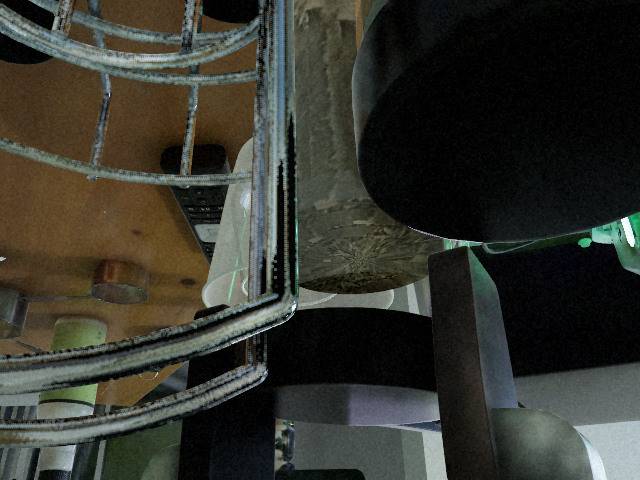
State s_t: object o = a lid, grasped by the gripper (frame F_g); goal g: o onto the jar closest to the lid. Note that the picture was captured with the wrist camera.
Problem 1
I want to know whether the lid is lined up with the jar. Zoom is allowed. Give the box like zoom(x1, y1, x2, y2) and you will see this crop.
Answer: zoom(220, 90, 610, 480)
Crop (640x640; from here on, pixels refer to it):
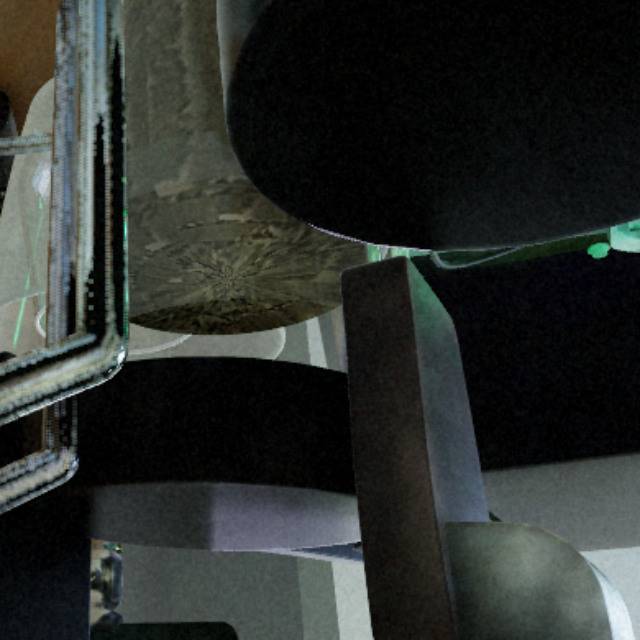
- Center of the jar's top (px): (227, 279)
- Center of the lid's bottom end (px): (213, 417)
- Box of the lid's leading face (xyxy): [26, 354, 403, 461]
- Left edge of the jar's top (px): (84, 287)
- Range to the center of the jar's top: 11.9 cm
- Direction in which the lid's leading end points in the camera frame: [0.03, -0.90, 0.44]
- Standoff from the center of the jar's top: 18 mm
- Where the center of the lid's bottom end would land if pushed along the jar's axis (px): (206, 286)
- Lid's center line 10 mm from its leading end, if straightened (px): (218, 500)

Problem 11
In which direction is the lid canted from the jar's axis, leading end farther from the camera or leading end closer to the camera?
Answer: Closer

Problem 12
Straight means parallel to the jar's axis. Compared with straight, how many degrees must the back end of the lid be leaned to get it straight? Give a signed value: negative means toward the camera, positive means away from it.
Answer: -1.6°

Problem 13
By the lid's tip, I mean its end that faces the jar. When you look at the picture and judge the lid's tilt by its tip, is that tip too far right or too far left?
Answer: The tip is too far right.

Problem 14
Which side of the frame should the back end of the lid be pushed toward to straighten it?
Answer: Right

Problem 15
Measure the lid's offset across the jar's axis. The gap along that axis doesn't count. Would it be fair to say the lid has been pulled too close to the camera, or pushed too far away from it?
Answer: pushed

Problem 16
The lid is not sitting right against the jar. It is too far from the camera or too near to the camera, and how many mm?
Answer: Too far from the camera, by 2 mm.
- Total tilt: 3.7 deg
